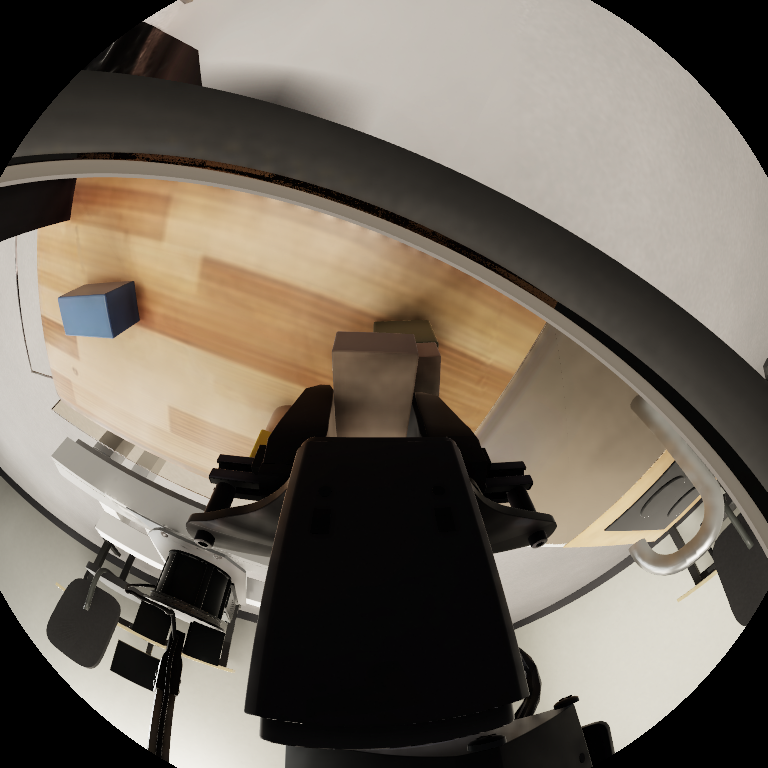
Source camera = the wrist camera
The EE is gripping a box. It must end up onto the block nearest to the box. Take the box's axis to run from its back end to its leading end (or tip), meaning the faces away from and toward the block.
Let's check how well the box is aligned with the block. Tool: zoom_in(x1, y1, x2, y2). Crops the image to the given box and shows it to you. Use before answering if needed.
zoom_in(210, 290, 480, 560)
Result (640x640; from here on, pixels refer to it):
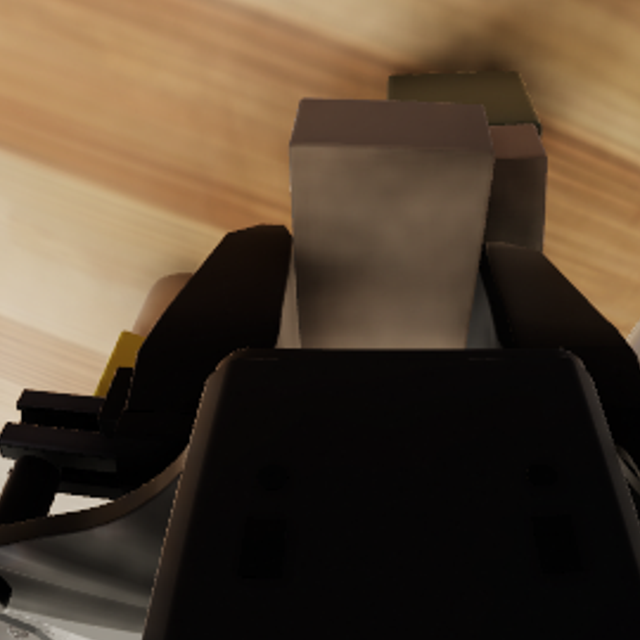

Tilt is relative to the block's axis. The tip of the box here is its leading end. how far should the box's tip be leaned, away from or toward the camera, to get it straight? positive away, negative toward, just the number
+5°

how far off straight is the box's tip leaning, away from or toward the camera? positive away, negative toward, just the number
-5°

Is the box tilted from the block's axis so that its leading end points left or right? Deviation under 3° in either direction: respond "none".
none

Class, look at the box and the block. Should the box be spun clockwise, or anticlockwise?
anticlockwise

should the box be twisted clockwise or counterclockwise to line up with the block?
counterclockwise

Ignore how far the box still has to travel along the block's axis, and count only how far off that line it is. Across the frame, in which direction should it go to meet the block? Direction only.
right

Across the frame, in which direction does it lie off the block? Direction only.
left

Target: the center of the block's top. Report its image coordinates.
[465, 233]

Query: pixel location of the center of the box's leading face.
[385, 250]

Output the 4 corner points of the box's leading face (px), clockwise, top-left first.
[299, 96], [484, 103], [449, 365], [310, 362]

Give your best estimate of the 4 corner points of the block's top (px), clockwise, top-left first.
[377, 163], [550, 155], [542, 294], [389, 303]

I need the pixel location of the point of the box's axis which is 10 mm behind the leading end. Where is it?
[384, 288]

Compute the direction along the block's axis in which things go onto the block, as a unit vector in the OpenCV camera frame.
[-0.01, -0.53, 0.85]

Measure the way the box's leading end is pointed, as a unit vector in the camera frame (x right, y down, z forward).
[-0.03, -0.59, 0.80]

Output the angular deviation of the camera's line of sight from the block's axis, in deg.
33°

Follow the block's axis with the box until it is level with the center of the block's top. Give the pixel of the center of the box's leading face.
[385, 239]

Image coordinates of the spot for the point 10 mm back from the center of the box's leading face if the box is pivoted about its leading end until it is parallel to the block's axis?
[383, 285]
